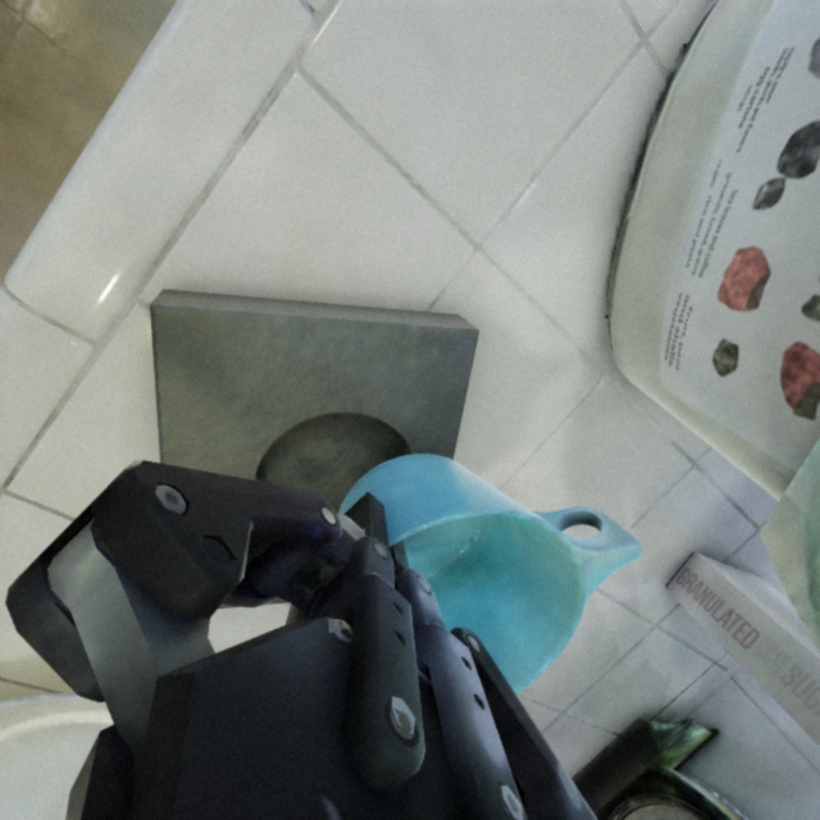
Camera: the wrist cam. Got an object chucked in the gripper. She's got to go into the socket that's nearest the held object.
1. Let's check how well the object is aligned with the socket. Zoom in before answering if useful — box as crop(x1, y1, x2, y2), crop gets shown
crop(120, 310, 560, 750)
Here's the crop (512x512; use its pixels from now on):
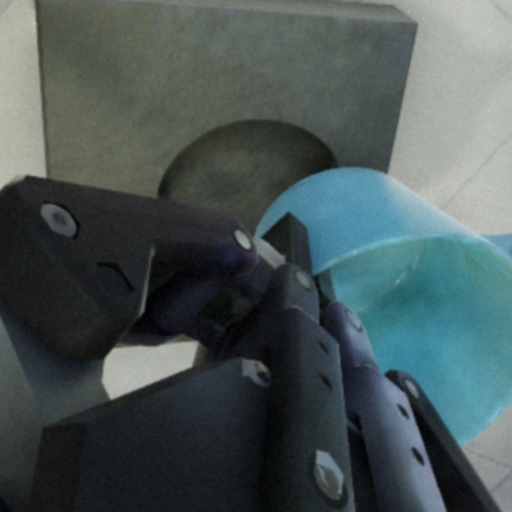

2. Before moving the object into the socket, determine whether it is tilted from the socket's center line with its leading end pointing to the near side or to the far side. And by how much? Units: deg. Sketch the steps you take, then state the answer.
Leading end at (337, 240)
50 mm back along its center line: (377, 335)
If it were straight, that would be at (377, 335)
The difference has a component of 0.2 px to the near side
At about 2.2 px/mm, that's 0.2 / 2.2 = 0.1 mm
Its back end leans asin(0.1 / 50) = 0° that way
Answer: 0°

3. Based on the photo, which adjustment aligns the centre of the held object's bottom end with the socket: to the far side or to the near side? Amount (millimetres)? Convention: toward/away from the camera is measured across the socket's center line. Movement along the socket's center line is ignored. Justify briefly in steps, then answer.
Leading end at (337, 240), socket at (254, 204)
Gap along the axis ≈ 23.4 mm
Pushed straight in, it lands at (323, 206)
Its miss has a component of 24.5 px to the far side
Scale that way ≈ 1.95 px/mm
Offset = 24.5 / 1.95 = 12.6 mm
Answer: near side, 12.6 mm

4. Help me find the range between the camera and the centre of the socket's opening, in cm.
24.1 cm

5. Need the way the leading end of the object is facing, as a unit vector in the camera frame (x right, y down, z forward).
[-0.26, -0.42, 0.87]
